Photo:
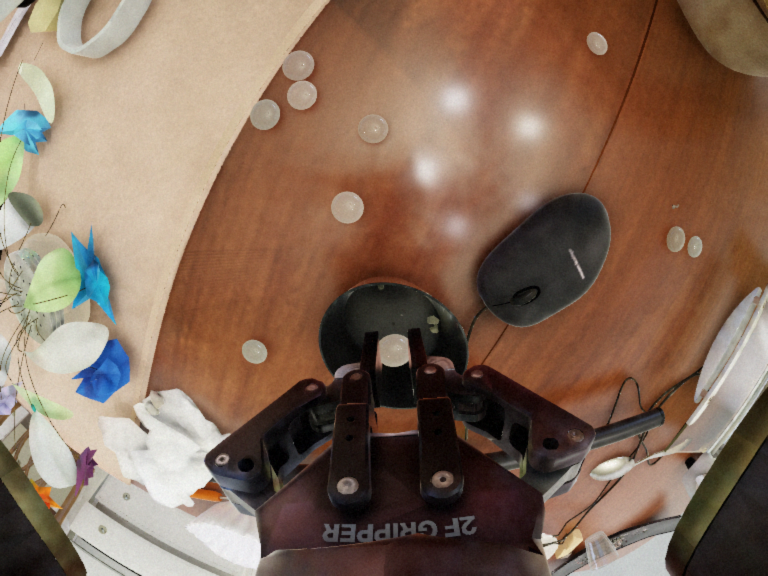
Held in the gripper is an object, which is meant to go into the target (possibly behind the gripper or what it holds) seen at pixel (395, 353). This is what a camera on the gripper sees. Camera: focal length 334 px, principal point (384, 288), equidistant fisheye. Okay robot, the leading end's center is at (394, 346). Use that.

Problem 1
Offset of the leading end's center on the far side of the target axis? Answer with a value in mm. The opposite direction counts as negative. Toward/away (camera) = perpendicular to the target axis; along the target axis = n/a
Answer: -10

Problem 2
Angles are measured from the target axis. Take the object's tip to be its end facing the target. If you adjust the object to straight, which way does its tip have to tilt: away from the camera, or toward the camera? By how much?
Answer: Away from the camera, 6 degrees

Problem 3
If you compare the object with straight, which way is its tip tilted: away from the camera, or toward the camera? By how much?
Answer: Toward the camera, 6 degrees
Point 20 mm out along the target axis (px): (396, 373)
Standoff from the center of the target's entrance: 8 mm
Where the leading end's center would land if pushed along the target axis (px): (393, 338)
